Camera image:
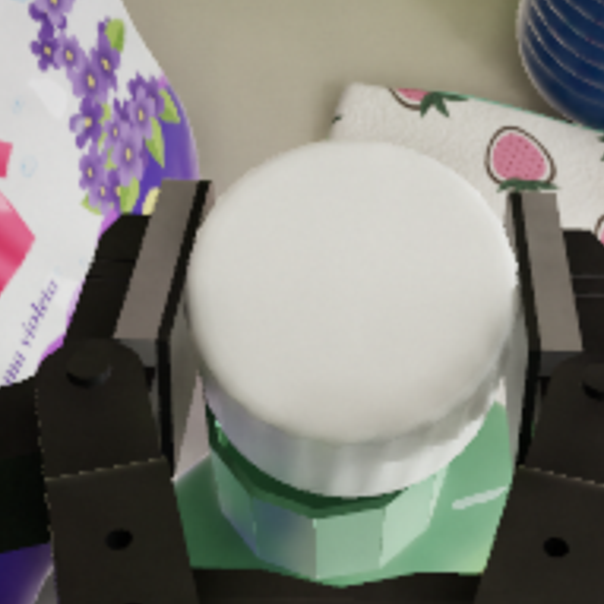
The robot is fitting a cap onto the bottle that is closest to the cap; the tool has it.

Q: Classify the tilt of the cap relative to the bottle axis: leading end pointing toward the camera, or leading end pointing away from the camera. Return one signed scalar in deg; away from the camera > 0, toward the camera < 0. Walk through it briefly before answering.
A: If it were straight, the cap would be seen about 24° from end-on
It's seen about 15° from end-on
Its top leans 24 - 15 = 9° toward the camera, so its leading end points away from the camera
Answer: +9
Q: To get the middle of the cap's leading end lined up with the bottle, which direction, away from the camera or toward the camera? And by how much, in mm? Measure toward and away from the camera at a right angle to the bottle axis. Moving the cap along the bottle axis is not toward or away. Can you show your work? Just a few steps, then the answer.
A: Leading end at (352, 353), bottle at (330, 391)
Gap along the axis ≈ 5.2 mm
Pushed straight on, it lands at (351, 368)
Its miss has a component of 23.7 px away from the camera
Scale that way ≈ 6.36 px/mm
Offset = 23.7 / 6.36 = 3.7 mm
Answer: toward, 3.7 mm
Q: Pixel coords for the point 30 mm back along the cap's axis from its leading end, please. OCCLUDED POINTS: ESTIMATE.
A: (355, 290)
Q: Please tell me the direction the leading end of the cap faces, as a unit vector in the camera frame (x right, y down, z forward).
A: [-0.08, 0.44, 0.89]
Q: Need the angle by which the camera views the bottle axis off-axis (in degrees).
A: 23°
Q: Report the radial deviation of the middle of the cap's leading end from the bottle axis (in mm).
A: 4.9 mm
